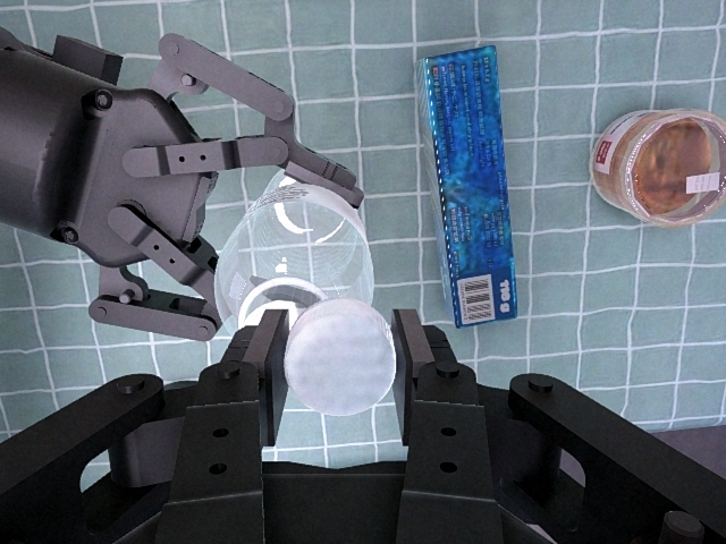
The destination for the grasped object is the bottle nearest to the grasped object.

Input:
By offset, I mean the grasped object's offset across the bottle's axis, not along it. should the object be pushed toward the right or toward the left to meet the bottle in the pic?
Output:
toward the left
